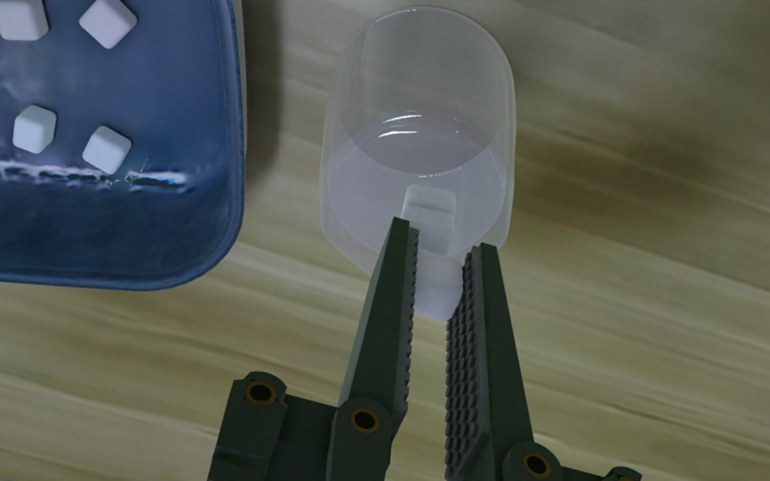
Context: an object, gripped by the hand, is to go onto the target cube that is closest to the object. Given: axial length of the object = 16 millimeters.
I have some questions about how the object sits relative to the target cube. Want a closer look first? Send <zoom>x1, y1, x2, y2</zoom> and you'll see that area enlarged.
<zoom>380, 210, 500, 330</zoom>
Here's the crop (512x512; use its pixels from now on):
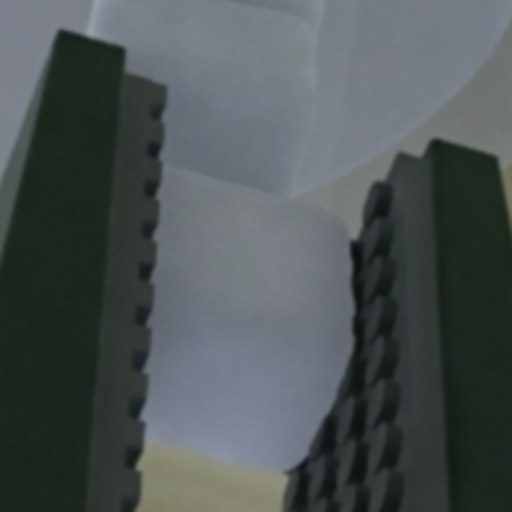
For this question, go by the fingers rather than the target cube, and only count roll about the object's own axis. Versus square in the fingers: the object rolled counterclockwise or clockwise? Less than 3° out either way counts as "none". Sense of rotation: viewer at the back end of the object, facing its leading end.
none
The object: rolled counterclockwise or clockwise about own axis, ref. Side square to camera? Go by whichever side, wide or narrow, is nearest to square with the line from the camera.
clockwise
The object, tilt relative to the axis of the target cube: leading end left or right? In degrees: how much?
0°
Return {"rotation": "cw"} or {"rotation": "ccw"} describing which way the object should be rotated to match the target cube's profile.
{"rotation": "ccw"}
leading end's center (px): (217, 242)
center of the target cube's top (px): (185, 176)
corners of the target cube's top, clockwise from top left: (103, 68), (315, 110), (263, 280), (59, 239)
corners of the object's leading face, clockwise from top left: (135, 141), (356, 204), (296, 337), (81, 278)
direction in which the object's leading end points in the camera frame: [0.07, -0.57, 0.82]
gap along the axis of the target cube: 8 mm
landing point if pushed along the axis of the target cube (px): (219, 178)
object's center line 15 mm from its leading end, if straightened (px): (214, 380)
